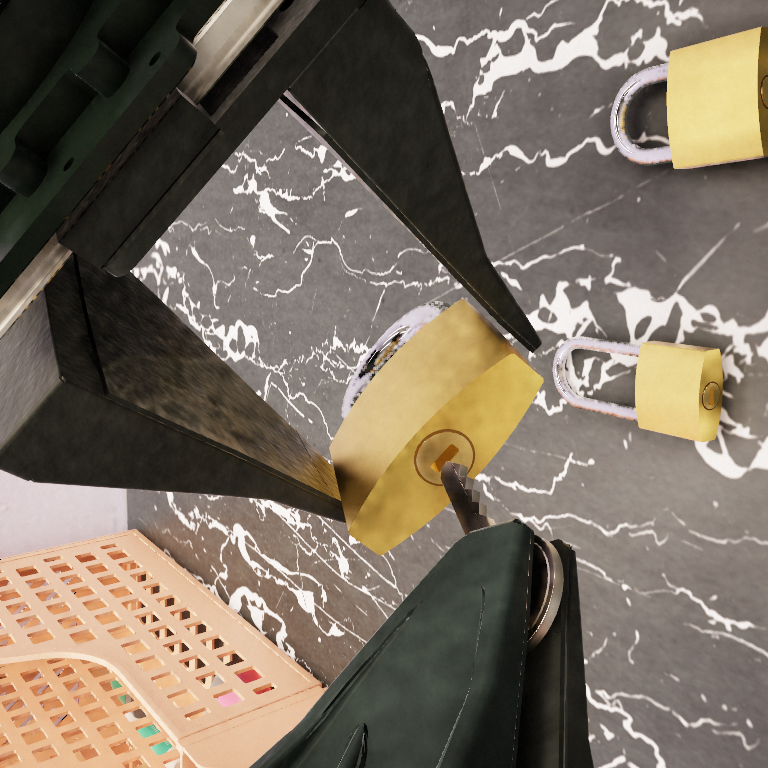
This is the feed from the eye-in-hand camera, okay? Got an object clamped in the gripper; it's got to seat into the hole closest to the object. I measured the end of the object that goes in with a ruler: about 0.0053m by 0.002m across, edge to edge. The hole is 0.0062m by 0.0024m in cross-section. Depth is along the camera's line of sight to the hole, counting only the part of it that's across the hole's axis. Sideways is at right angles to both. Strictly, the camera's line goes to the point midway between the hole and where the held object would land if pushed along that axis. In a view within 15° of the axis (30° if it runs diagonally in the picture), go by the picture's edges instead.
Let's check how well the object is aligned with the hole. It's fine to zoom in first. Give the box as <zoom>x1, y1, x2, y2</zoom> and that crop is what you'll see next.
<zoom>350, 380, 530, 560</zoom>
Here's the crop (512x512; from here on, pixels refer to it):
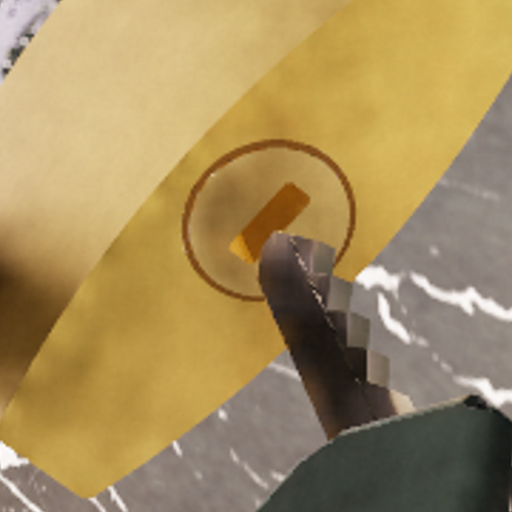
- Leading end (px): (276, 244)
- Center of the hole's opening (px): (269, 223)
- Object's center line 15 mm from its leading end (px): (349, 398)
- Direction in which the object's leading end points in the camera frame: [-0.22, -0.51, 0.84]
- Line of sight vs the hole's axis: 28.4 degrees
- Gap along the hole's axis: 10.8 mm
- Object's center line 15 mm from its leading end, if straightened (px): (336, 359)
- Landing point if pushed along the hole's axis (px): (239, 174)
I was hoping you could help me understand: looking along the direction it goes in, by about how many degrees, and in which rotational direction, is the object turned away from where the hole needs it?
10.6° counterclockwise
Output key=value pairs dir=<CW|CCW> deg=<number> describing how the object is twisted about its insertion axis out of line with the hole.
dir=CCW deg=10.6
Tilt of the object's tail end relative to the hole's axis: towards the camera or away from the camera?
Away
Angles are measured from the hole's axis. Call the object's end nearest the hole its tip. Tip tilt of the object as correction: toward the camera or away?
As correction, the tip should be tilted 11.0° away from the camera.
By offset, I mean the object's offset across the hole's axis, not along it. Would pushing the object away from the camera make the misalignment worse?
No
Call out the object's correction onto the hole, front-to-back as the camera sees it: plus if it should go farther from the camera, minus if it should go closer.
+4.3 mm
